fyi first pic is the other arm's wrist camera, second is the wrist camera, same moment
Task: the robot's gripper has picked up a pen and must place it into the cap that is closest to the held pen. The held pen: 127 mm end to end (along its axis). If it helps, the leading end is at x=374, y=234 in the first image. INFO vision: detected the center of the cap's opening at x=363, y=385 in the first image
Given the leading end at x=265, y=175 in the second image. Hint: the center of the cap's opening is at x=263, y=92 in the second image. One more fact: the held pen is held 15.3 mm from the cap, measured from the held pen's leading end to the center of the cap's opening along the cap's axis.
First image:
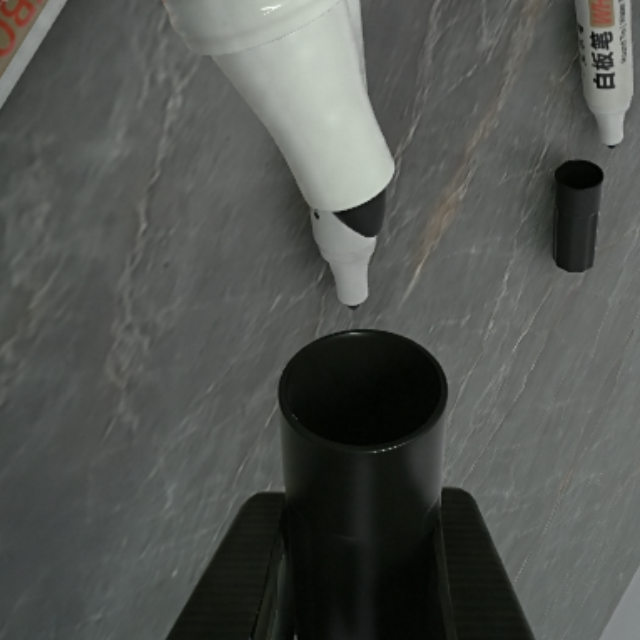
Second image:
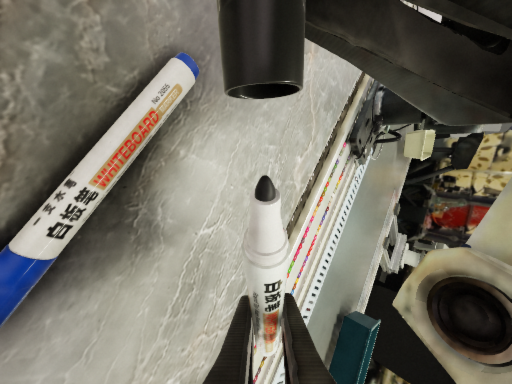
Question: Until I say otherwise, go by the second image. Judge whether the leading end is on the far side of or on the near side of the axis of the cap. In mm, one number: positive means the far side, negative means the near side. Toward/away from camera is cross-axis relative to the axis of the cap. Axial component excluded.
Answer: -1
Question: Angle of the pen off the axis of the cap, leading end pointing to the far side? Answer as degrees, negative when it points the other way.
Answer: -21
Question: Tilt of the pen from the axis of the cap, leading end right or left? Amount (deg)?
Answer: 1° right
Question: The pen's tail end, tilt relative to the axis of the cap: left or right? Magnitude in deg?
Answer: 1° left
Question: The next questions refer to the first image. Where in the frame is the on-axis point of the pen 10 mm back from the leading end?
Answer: x=324, y=124
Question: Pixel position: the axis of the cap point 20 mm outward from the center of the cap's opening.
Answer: x=363, y=182
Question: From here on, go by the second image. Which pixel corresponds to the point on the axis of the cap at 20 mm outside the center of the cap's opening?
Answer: x=266, y=196
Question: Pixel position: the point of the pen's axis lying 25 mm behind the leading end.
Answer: x=265, y=248
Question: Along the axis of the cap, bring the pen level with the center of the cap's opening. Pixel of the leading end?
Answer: x=262, y=91
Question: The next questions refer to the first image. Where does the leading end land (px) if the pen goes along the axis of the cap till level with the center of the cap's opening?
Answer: x=373, y=383
